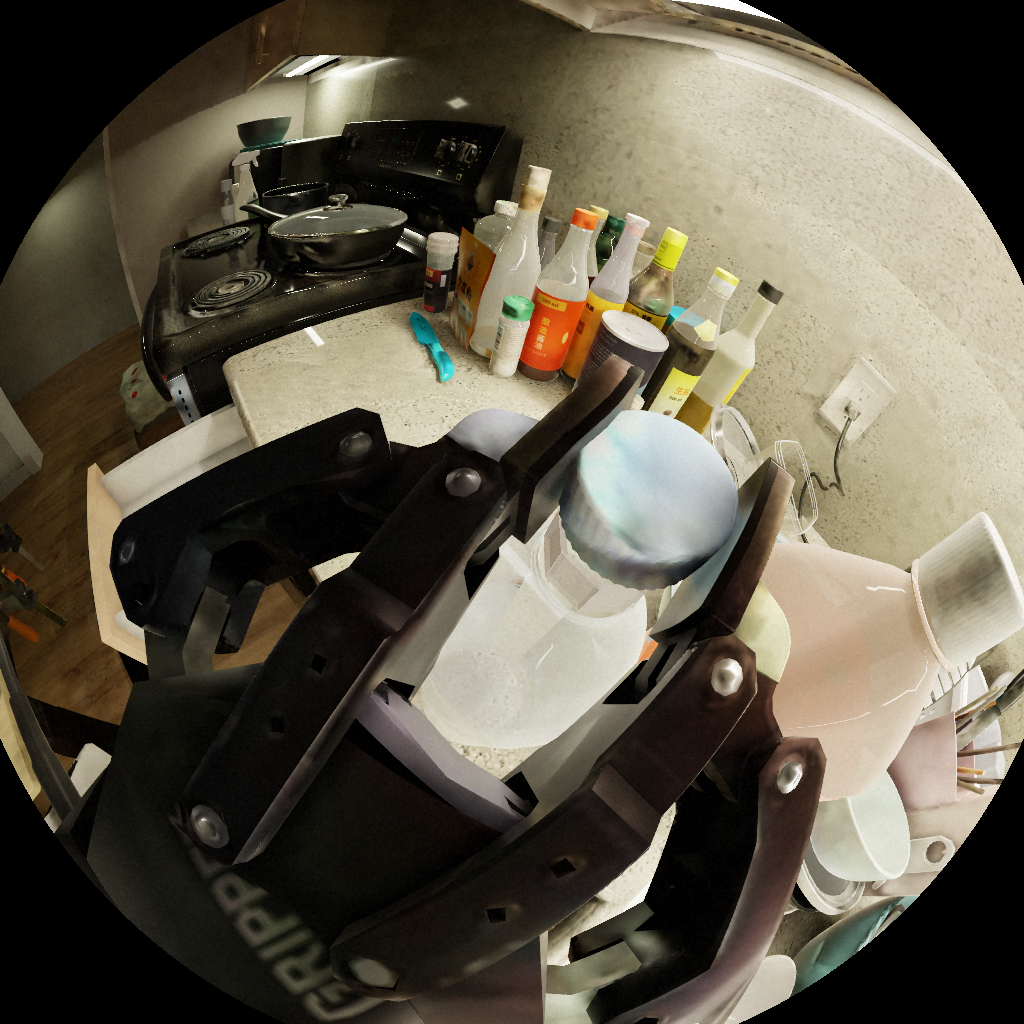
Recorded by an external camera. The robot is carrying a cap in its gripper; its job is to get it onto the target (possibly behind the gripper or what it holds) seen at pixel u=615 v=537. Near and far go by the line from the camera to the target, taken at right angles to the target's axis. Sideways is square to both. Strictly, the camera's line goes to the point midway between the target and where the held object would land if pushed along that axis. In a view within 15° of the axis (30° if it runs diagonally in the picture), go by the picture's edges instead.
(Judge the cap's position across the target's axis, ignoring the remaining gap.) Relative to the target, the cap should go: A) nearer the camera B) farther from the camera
A
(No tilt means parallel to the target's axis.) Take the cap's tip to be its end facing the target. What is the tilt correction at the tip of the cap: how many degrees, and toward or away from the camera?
8.7° toward the camera
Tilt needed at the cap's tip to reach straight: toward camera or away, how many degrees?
Toward, 8.7°
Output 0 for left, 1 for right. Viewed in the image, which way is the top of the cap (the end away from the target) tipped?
0
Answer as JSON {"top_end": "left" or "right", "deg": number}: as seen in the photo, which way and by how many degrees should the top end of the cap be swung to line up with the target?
{"top_end": "right", "deg": 1.9}
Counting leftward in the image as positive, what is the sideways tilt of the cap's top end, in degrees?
1.9°
